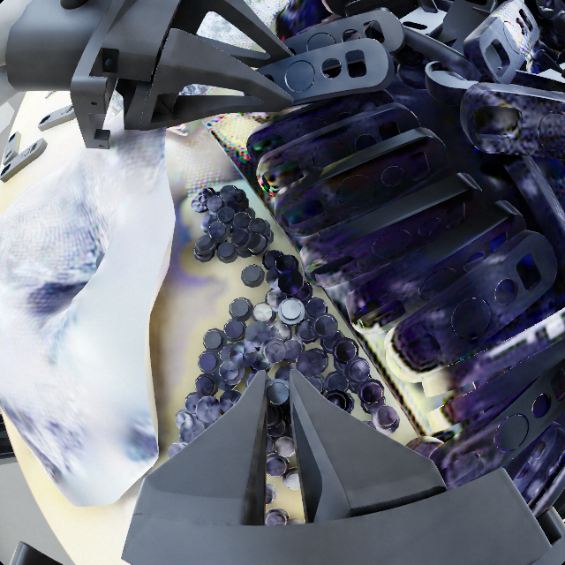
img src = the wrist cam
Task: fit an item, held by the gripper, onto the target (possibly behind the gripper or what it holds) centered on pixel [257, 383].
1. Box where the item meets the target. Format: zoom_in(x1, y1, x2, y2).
zoom_in(230, 330, 340, 440)
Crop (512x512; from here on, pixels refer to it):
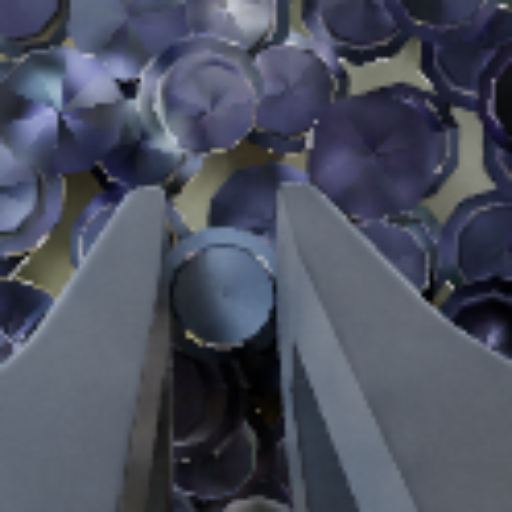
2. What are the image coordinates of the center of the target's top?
[125, 249]
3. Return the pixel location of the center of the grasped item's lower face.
[221, 294]
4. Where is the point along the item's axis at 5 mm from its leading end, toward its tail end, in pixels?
[223, 295]
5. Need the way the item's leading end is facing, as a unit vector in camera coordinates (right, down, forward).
[-0.05, 0.37, 0.93]
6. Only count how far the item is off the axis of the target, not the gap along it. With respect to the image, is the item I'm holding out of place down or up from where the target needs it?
down
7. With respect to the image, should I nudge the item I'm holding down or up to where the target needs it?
up
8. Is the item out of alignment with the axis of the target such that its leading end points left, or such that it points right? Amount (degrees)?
6° left
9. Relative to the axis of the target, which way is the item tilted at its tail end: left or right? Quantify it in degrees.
6° right
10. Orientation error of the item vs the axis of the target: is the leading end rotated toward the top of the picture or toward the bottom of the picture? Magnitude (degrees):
3° down
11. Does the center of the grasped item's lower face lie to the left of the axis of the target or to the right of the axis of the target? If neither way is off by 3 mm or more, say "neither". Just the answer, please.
right
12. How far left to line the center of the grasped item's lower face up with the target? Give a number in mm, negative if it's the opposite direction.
10
